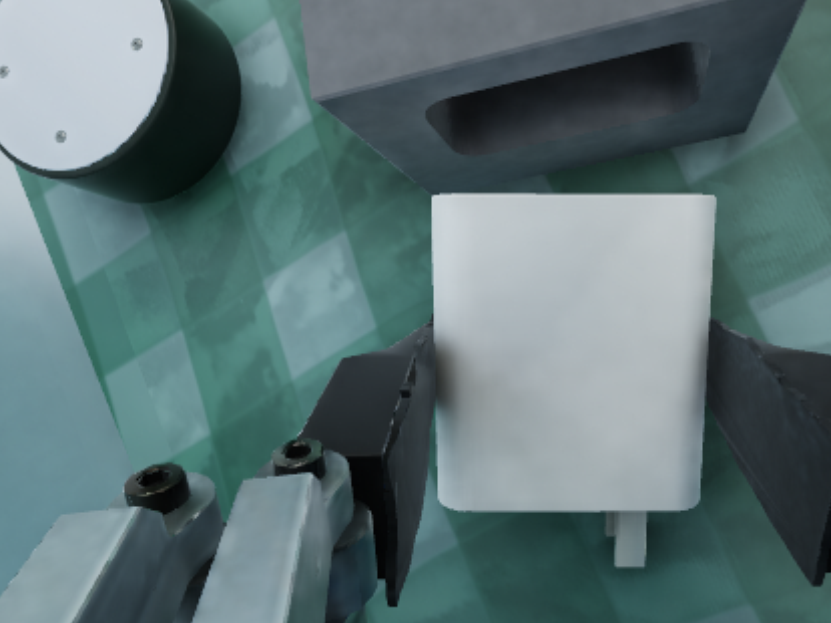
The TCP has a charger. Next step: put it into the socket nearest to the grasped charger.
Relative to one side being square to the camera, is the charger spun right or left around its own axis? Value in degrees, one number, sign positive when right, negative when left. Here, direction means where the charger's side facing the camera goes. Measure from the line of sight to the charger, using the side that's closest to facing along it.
5
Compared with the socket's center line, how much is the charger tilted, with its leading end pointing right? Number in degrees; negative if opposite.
10
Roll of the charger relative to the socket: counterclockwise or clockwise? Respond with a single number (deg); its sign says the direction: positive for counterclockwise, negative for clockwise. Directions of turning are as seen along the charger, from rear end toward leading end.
-11
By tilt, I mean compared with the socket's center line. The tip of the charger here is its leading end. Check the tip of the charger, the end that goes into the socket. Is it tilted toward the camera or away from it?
Toward the camera
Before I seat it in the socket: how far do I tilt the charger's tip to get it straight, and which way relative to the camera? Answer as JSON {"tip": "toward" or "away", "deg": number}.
{"tip": "away", "deg": 13}
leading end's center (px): (569, 197)
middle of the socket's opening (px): (567, 107)
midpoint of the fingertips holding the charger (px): (564, 324)
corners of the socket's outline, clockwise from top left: (414, 105), (715, 33), (698, 108), (461, 160)
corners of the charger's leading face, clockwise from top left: (426, 193), (726, 193), (681, 201), (445, 200)
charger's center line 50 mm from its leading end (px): (565, 440)
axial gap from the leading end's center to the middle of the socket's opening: 18.1 mm
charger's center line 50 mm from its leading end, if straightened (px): (608, 452)
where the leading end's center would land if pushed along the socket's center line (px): (555, 109)
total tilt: 17 deg
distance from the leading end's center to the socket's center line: 2.3 mm
